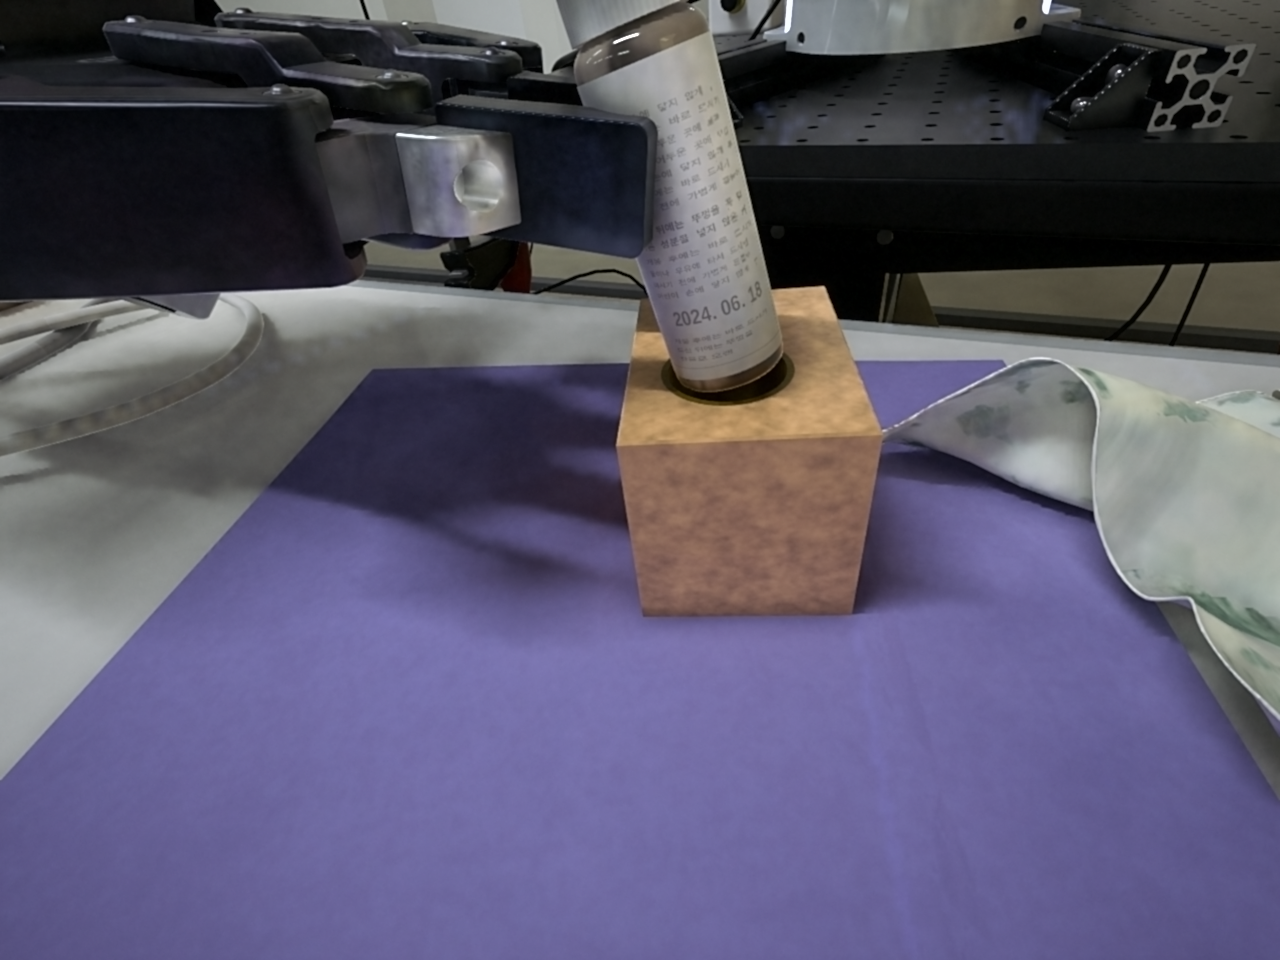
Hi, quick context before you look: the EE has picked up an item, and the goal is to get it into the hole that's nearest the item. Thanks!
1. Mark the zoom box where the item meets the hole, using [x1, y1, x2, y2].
[450, 0, 1080, 630]
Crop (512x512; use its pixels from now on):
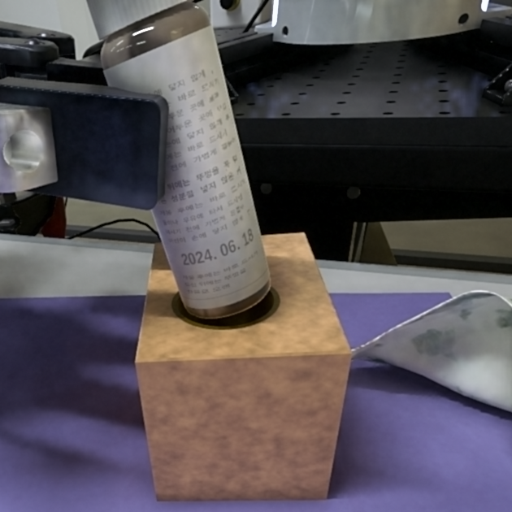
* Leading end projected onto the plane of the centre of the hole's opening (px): (228, 306)
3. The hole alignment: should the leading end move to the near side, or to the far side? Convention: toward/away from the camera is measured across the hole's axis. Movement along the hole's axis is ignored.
Far side
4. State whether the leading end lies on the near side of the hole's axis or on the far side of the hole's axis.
Near side
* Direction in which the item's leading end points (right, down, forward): [0.33, 0.78, 0.53]
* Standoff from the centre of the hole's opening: 3 mm
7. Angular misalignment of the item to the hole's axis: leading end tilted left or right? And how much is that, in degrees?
14° right
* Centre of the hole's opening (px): (224, 300)
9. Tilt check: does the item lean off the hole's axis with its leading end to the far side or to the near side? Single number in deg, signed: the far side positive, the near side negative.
-4
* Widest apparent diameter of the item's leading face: 88 px
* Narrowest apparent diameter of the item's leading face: 37 px
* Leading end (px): (228, 298)
